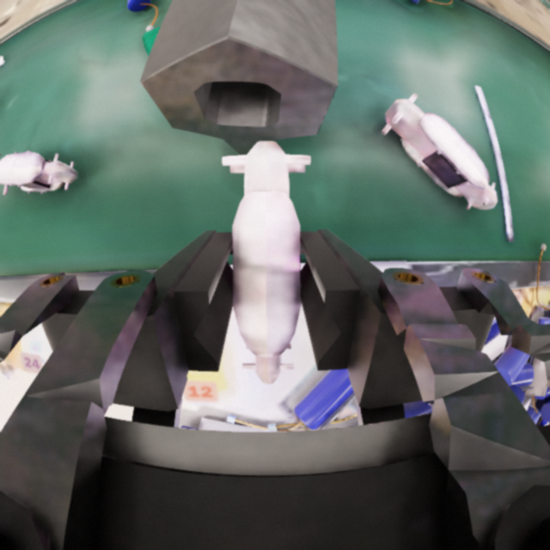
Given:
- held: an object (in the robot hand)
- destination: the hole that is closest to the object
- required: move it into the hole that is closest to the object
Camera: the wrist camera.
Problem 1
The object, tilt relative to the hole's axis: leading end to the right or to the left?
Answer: left

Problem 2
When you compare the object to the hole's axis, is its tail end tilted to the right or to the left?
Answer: right

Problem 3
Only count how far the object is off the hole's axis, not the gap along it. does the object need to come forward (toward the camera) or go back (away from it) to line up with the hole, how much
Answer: forward, 2.0 mm

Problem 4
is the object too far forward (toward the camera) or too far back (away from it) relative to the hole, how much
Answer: too far back, 2.0 mm

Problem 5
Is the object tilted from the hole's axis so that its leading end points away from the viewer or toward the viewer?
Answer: toward

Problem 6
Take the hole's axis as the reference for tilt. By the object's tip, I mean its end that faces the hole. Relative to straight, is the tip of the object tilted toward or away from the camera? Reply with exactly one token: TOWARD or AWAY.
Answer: TOWARD
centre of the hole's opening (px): [239, 106]
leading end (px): [267, 145]
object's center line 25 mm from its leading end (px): [267, 210]
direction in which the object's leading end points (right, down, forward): [0.00, -0.98, -0.21]
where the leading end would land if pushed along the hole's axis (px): [270, 112]
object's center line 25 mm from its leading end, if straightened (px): [261, 208]
